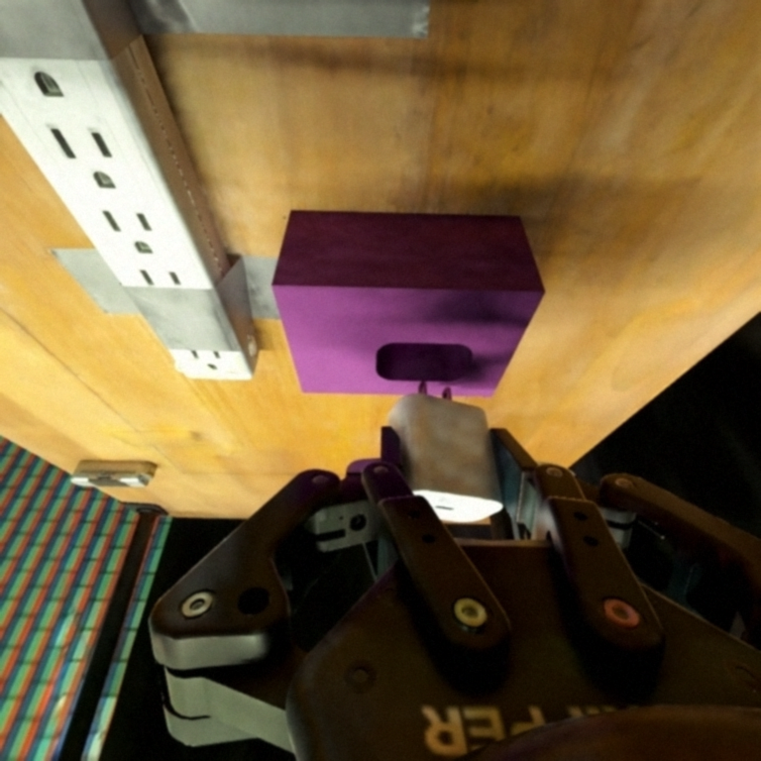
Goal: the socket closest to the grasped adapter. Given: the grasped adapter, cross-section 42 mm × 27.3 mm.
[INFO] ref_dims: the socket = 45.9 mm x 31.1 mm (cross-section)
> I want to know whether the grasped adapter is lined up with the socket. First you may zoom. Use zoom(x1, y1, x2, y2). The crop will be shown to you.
zoom(310, 320, 590, 600)
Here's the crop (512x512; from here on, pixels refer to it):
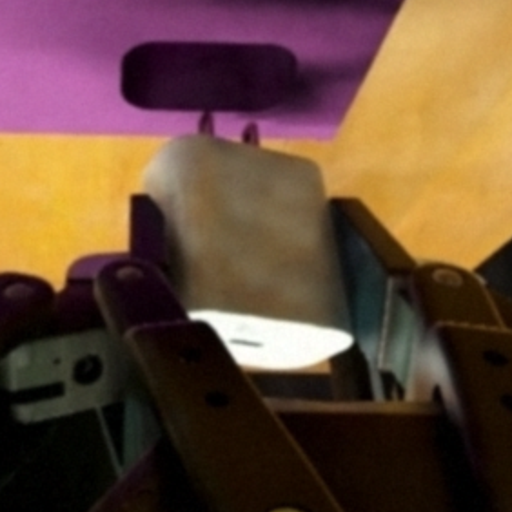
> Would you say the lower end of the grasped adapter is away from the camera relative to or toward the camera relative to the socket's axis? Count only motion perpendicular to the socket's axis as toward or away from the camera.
Away
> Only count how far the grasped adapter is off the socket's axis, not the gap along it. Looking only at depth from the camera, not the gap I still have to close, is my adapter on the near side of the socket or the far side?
It's on the far side.
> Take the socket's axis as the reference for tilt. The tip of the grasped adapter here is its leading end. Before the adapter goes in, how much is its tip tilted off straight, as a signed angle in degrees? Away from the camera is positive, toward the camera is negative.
+2°
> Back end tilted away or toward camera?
toward
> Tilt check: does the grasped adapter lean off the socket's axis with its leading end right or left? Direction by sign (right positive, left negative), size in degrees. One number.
0
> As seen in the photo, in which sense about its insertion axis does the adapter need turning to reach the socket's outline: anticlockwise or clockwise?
anticlockwise
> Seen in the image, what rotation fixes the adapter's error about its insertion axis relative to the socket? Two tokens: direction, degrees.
anticlockwise 20
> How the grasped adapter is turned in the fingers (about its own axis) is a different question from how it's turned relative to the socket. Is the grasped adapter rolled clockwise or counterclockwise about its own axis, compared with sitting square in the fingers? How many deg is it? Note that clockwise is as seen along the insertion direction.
Clockwise, 20°
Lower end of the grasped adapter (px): [227, 120]
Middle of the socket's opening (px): [206, 79]
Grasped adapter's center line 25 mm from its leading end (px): [234, 205]
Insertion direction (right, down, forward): [0.01, -0.83, 0.56]
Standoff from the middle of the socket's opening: 12 mm
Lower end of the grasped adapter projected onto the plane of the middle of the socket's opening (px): [224, 82]
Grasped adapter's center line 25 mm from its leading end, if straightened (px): [234, 207]
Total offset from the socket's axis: 5 mm
